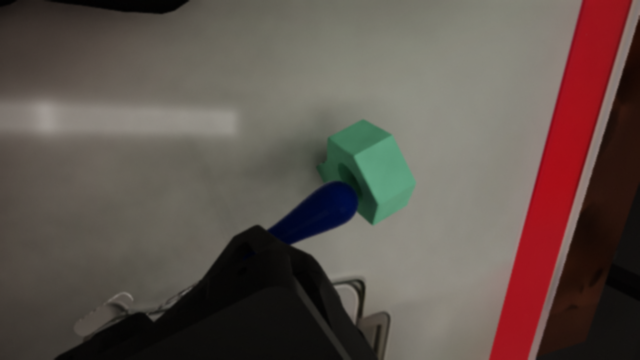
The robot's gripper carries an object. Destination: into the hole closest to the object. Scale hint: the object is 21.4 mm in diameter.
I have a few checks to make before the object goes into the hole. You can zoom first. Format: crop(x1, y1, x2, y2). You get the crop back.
crop(160, 60, 420, 320)
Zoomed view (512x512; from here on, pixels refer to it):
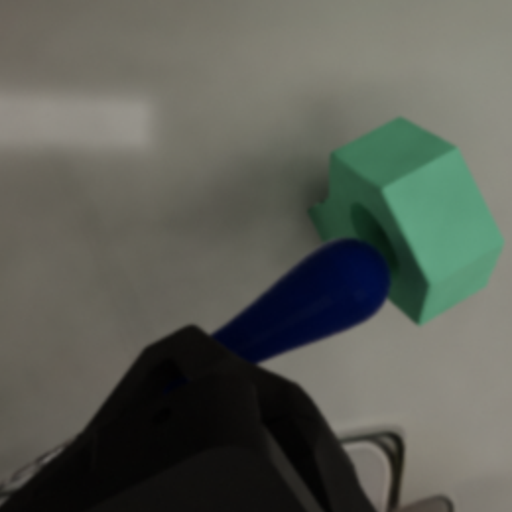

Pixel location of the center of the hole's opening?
(374, 241)

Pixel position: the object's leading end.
(384, 258)

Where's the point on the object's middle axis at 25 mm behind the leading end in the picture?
(296, 311)

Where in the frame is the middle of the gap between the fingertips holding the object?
(186, 360)

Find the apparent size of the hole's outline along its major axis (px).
88

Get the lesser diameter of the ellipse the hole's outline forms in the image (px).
27

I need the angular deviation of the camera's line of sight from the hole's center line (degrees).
72.3

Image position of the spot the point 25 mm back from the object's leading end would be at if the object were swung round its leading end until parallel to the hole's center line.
(296, 308)

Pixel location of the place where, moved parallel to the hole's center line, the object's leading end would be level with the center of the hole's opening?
(395, 251)

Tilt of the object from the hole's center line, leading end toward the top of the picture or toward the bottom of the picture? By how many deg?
1.2° up

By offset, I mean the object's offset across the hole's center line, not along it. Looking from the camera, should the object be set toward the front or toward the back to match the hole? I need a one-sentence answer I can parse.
It should be set toward the back.

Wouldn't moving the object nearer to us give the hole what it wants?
No

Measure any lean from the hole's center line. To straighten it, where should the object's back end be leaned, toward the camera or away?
It should be leaned toward the camera.

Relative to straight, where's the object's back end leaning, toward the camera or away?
It's leaning away from the camera.
